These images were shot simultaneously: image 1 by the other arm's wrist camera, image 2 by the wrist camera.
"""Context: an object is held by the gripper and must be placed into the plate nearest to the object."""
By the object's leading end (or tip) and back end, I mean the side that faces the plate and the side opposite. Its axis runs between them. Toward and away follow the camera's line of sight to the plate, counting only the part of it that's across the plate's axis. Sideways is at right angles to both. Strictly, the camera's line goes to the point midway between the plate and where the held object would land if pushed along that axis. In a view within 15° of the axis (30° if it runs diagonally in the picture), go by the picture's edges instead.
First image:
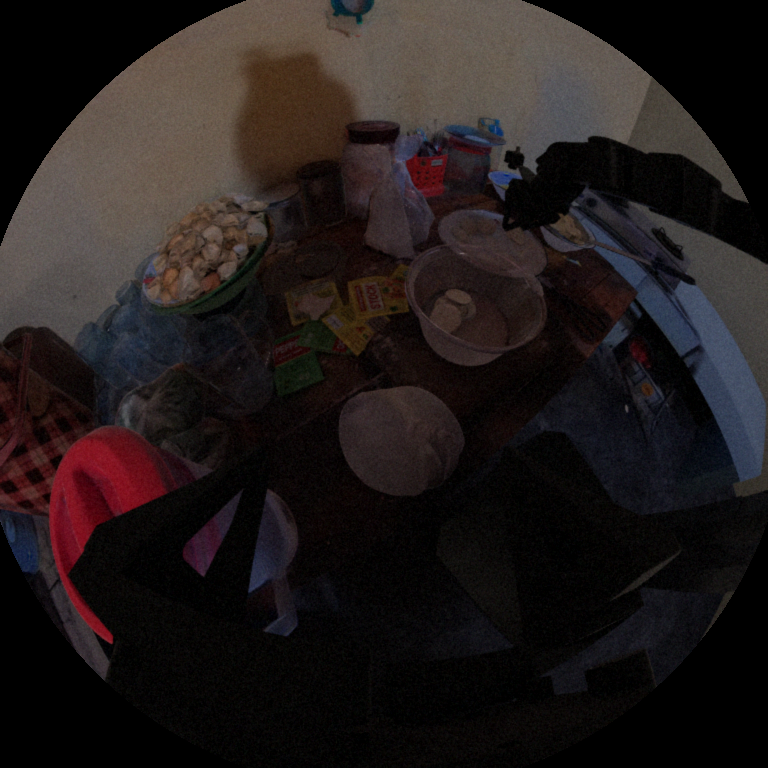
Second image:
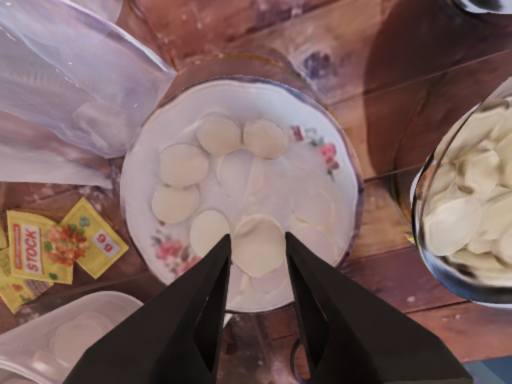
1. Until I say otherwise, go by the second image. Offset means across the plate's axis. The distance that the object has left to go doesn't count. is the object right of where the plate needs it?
yes

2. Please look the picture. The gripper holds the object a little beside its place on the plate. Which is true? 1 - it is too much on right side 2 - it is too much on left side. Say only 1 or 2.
1

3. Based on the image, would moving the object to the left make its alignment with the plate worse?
No

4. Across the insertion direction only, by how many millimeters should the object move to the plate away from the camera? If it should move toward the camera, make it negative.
-9.8 mm

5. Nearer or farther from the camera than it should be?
farther

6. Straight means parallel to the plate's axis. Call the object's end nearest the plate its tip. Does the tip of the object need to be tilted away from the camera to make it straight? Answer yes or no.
yes

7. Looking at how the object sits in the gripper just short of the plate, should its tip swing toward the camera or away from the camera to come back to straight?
Its tip should swing 18.6° away from the camera.
